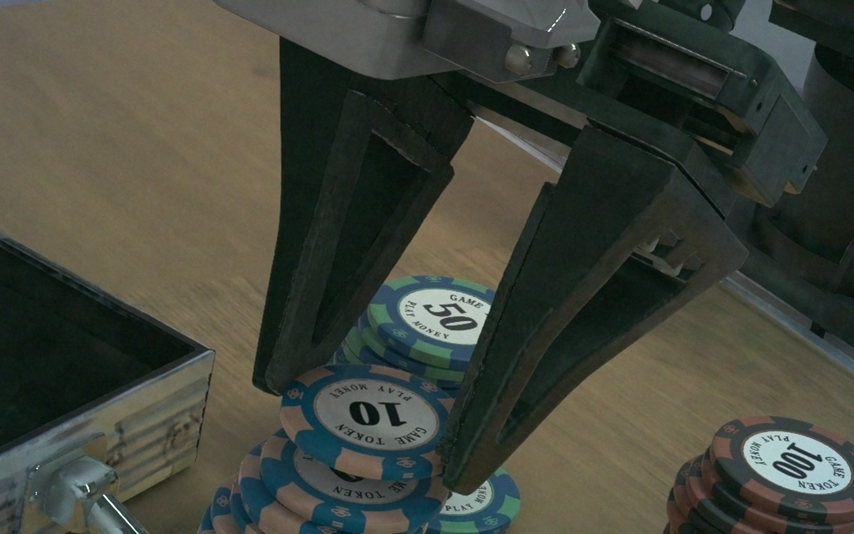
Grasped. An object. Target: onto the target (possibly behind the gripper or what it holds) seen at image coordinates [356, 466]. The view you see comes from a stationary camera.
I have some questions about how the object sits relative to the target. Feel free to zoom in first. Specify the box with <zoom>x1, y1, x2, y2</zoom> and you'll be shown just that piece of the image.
<zoom>150, 134, 550, 534</zoom>
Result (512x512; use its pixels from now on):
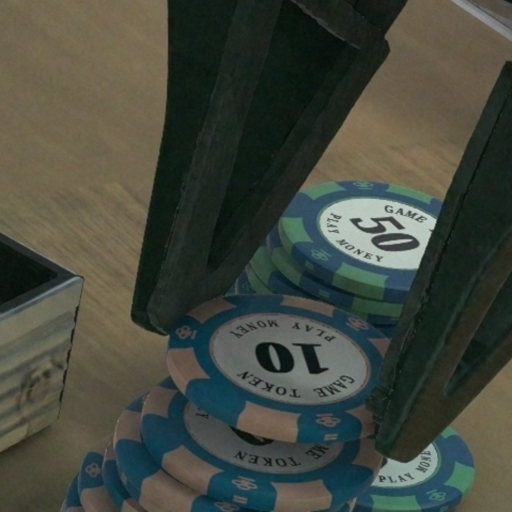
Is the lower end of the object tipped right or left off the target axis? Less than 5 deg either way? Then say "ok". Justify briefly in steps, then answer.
Lower end at (286, 374)
10 mm back along its center line: (297, 323)
If it were straight, that would be at (298, 322)
The difference has a component of 0.7 px left
At about 6.23 px/mm, that's 0.7 / 6.23 = 0.1 mm
Its upper end leans asin(0.1 / 10) = 1° that way, so its lower end points right
So: ok
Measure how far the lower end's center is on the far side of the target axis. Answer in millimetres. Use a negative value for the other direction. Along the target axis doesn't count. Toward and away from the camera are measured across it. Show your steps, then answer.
Lower end at (286, 374), target at (264, 426)
Gap along the axis ≈ 8.3 mm
Pushed straight on, it lands at (277, 417)
Its miss has a component of 11.4 px away from the camera
Scale that way ≈ 3.27 px/mm
Offset = 11.4 / 3.27 = 3.5 mm
So: 3.5
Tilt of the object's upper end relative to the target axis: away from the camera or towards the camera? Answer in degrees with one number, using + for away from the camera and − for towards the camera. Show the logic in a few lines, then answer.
If it were straight, the object would be seen about 59° from end-on
It's seen about 57° from end-on
Its upper end leans 59 - 57 = 2° towards the camera, so its lower end points away from the camera
So: -2
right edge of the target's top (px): (385, 452)
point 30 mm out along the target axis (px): (299, 268)
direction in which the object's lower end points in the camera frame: [-0.18, 0.86, 0.48]
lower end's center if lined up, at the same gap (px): (273, 383)
